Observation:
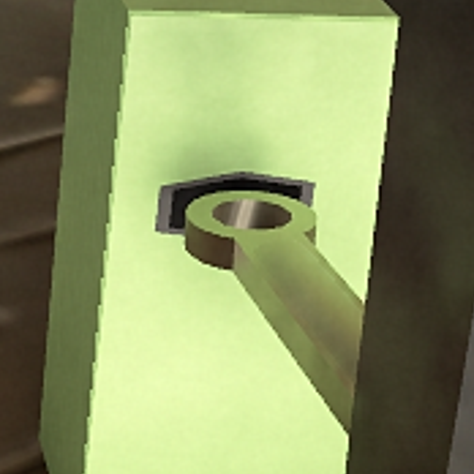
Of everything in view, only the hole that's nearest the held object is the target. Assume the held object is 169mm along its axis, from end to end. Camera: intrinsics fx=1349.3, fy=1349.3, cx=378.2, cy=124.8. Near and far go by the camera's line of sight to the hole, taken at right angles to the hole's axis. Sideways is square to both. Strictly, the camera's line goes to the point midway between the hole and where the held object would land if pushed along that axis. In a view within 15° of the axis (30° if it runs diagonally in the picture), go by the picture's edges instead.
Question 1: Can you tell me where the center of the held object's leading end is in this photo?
(232, 206)
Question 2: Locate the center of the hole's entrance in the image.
(236, 206)
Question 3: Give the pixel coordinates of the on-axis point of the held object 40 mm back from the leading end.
(338, 342)
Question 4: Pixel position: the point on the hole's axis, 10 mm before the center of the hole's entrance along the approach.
(257, 240)
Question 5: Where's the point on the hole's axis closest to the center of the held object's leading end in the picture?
(258, 241)
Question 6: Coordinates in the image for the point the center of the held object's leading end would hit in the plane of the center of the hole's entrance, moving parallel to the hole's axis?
(210, 172)
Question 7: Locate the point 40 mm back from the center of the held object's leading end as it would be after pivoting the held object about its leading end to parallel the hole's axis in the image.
(338, 373)
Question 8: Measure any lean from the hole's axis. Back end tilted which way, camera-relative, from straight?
Toward the camera.
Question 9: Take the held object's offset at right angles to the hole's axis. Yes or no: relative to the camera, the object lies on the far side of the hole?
No
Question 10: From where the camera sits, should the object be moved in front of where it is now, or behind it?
behind
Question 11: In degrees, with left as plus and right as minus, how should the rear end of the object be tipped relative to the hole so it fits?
+3°
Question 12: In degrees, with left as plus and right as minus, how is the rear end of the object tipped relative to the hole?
-3°
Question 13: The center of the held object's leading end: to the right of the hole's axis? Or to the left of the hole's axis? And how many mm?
Left, 0.5 mm
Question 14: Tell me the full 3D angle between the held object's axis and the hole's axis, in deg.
6 degrees
